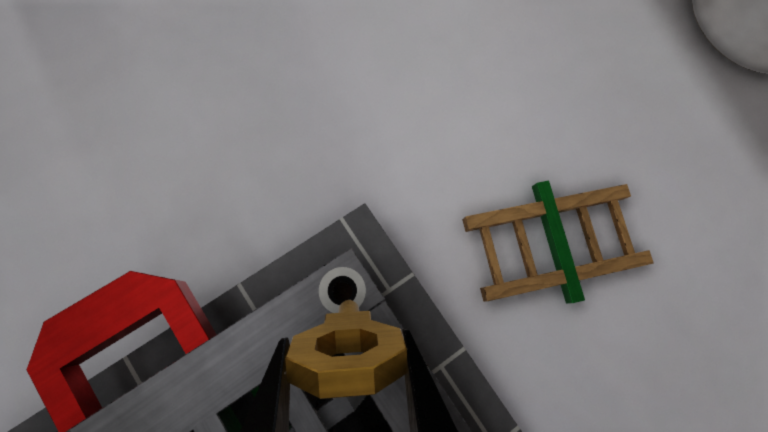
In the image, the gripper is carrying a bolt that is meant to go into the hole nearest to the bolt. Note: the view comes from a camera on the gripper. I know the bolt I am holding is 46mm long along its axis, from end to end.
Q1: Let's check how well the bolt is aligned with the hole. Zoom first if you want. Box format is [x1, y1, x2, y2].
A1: [310, 240, 430, 360]
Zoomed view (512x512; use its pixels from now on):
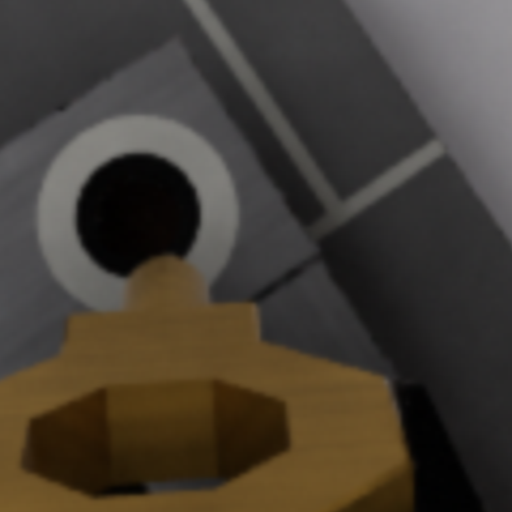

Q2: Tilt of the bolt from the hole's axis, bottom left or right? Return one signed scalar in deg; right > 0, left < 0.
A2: 0.7

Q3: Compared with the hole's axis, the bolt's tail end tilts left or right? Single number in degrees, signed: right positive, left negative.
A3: -0.7

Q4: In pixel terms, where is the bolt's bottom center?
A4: (166, 279)

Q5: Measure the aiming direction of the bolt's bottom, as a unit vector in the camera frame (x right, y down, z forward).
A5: [-0.07, -0.14, 0.99]

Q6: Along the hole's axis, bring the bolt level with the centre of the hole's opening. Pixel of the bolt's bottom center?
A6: (166, 281)

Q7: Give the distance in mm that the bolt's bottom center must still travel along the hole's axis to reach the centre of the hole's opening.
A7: Hard to tell from nearly end-on: probably 3 to 18 mm. A side view would help.

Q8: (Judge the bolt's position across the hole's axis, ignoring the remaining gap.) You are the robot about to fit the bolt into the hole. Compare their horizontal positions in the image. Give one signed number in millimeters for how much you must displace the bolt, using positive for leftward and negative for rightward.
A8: +2 mm

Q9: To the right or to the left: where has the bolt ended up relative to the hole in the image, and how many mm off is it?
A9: To the right, 2 mm

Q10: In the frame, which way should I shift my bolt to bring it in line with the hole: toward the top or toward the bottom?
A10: top

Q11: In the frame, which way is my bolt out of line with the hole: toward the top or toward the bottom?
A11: bottom

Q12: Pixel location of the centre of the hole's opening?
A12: (137, 215)

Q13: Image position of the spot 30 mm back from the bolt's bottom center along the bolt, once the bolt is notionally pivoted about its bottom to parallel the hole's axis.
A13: (170, 269)

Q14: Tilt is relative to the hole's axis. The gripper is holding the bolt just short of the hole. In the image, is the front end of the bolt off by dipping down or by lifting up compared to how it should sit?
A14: up

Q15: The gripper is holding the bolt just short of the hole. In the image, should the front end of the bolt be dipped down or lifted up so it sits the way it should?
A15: down
